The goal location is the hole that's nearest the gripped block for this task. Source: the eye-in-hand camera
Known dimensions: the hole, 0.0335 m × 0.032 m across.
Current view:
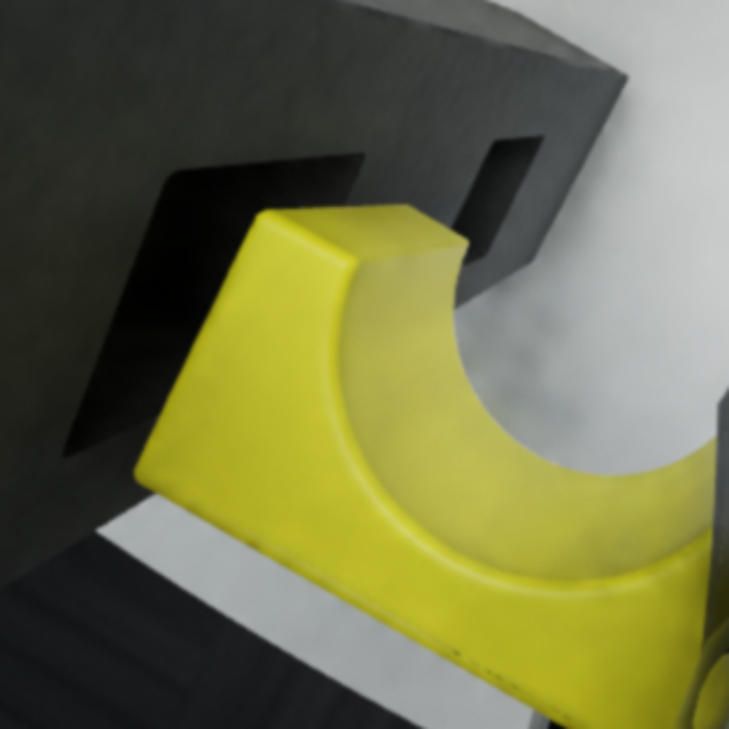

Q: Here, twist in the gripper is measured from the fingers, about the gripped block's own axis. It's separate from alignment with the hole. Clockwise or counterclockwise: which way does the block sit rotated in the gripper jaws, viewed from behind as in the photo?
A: Clockwise

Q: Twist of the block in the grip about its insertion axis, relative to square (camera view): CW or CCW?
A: CW

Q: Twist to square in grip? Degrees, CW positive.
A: -12°

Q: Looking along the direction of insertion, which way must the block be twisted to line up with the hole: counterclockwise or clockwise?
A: counterclockwise

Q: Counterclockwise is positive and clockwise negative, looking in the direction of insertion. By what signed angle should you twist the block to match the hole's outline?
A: +6°
